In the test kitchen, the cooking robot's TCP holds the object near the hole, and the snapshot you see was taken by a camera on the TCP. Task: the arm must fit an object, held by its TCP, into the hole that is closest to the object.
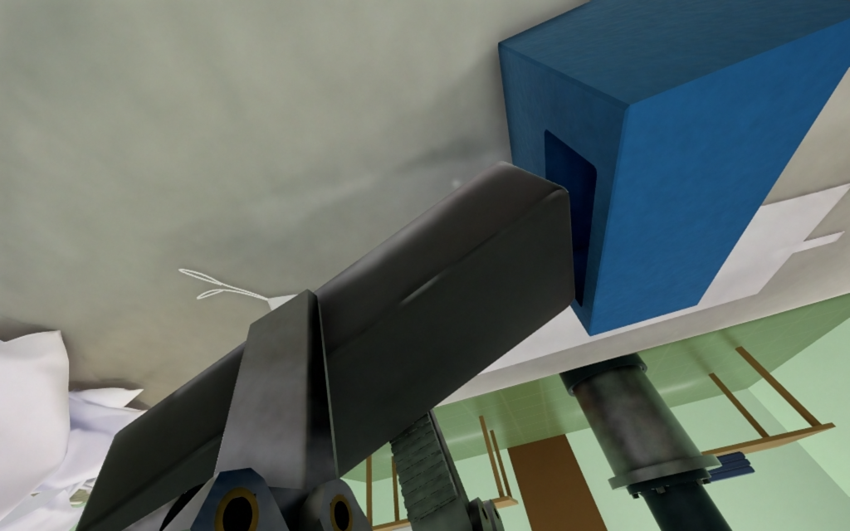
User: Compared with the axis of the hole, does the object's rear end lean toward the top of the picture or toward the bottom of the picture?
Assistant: Down

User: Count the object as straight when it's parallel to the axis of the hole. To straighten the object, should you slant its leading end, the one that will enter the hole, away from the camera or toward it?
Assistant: toward

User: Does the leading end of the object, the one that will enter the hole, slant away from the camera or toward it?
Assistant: away
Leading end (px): (545, 235)
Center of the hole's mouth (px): (565, 227)
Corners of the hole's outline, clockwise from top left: (543, 124), (597, 168), (581, 308), (548, 258)
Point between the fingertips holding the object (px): (352, 344)
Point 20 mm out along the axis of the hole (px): (519, 243)
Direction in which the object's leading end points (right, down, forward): [0.81, -0.58, 0.04]
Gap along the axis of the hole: 9 mm
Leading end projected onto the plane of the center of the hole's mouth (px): (565, 228)
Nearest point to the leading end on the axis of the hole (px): (545, 234)
